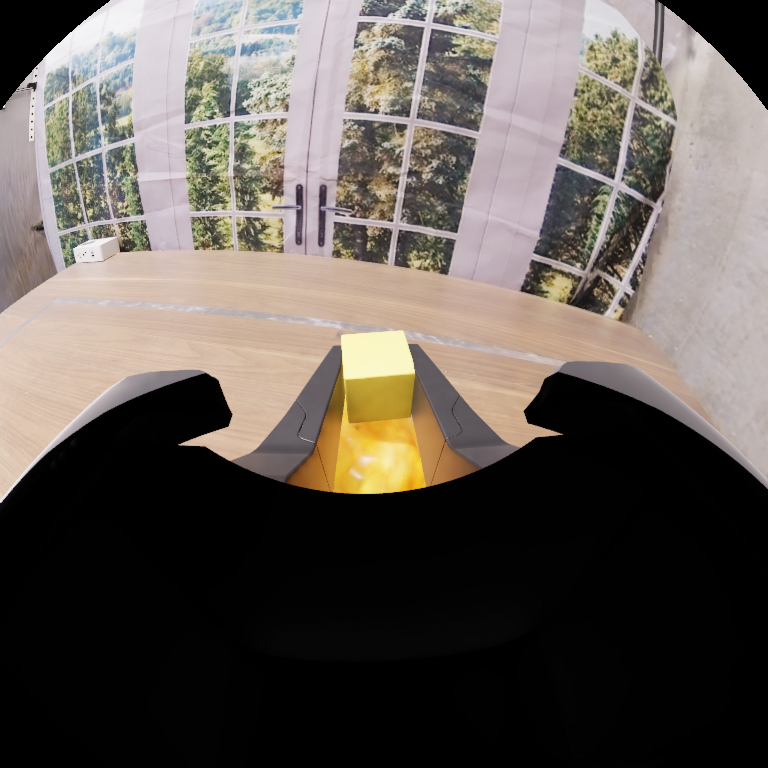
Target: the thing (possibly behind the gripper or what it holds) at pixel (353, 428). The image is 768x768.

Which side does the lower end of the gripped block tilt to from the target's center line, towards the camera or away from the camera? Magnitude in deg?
away, 5.8°

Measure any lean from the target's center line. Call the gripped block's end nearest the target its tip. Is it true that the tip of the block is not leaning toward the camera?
Yes

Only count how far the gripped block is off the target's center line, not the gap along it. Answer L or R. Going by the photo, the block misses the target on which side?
R

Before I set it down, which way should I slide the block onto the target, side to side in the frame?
Left

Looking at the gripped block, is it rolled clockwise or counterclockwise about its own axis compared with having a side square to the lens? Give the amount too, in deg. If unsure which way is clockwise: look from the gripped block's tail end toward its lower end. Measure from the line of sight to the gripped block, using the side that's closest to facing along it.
counterclockwise, 7.0°

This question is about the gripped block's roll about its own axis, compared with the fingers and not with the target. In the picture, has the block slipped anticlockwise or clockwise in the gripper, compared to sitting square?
anticlockwise

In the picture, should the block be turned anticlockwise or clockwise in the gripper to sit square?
clockwise

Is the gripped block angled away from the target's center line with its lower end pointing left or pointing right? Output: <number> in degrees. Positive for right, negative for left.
5.8

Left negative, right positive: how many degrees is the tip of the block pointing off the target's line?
5.8°

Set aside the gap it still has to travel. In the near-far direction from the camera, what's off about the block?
It's too far from the camera.

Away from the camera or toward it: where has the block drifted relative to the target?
Away from it

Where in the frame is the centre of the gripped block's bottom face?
(376, 398)

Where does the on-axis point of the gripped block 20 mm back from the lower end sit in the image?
(376, 361)

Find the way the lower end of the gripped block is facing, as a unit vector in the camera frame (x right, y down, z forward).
[-0.02, 0.70, 0.71]

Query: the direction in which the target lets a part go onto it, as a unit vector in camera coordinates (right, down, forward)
[-0.12, 0.76, 0.64]

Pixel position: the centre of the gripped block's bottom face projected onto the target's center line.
(354, 410)

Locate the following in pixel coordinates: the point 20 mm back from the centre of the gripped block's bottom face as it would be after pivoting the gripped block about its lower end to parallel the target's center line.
(382, 358)

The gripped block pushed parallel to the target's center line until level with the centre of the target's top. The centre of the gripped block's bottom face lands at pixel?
(373, 416)
